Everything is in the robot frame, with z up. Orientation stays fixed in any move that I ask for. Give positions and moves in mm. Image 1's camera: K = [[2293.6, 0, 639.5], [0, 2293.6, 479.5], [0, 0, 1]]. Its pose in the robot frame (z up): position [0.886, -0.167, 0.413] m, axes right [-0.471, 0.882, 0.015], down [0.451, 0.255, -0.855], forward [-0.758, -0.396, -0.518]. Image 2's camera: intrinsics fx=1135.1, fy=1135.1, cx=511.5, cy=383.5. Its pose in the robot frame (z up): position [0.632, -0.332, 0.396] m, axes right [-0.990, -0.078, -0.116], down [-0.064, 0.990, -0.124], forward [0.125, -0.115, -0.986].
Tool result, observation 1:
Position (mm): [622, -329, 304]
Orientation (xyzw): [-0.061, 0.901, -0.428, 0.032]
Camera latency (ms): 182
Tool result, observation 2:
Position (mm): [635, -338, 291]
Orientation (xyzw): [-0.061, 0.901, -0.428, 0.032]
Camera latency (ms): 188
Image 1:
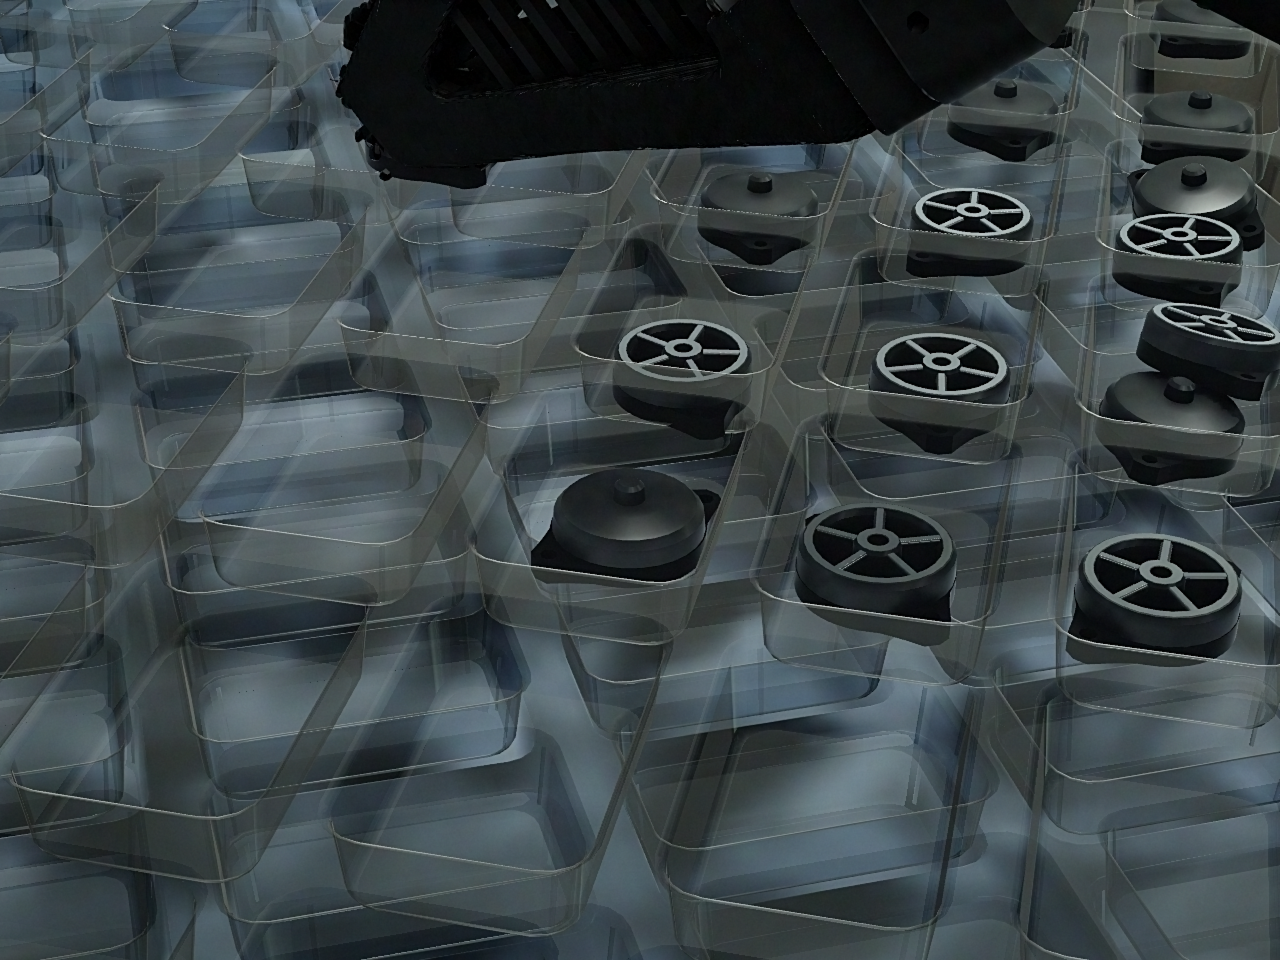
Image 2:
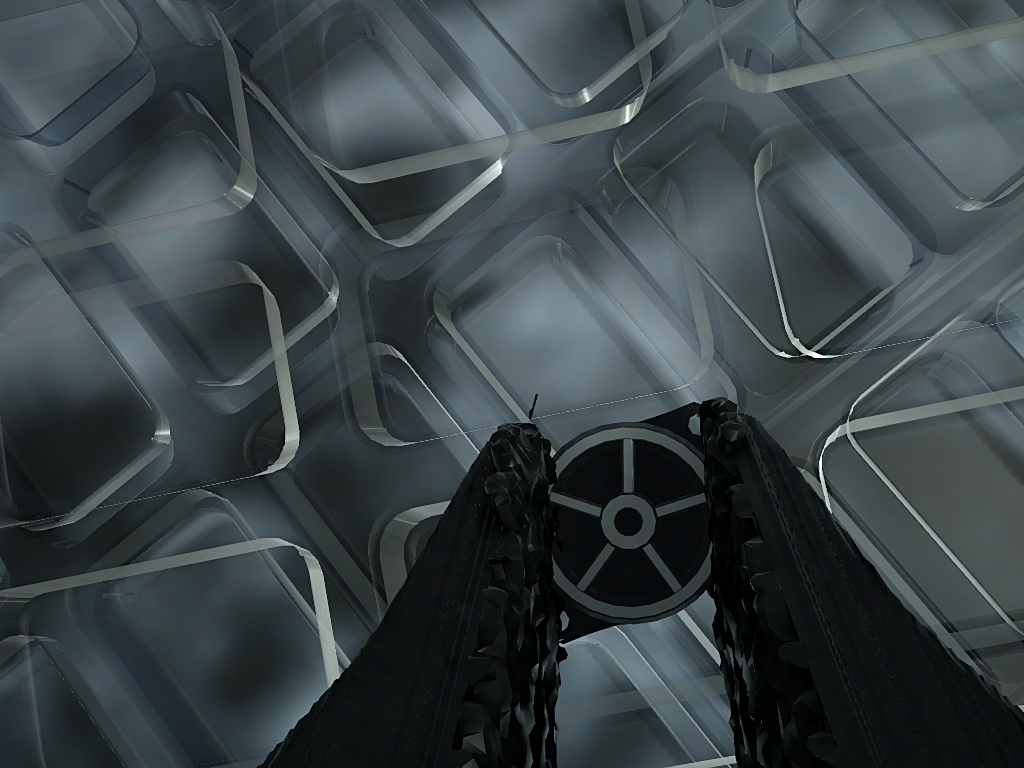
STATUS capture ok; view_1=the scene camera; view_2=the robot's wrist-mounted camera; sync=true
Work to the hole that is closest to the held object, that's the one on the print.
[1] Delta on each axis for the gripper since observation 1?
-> [13, -9, -13]

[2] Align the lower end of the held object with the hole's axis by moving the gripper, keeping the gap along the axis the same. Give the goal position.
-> [641, -330, 291]

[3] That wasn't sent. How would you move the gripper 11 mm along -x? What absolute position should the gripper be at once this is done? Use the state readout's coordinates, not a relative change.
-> [624, -338, 291]
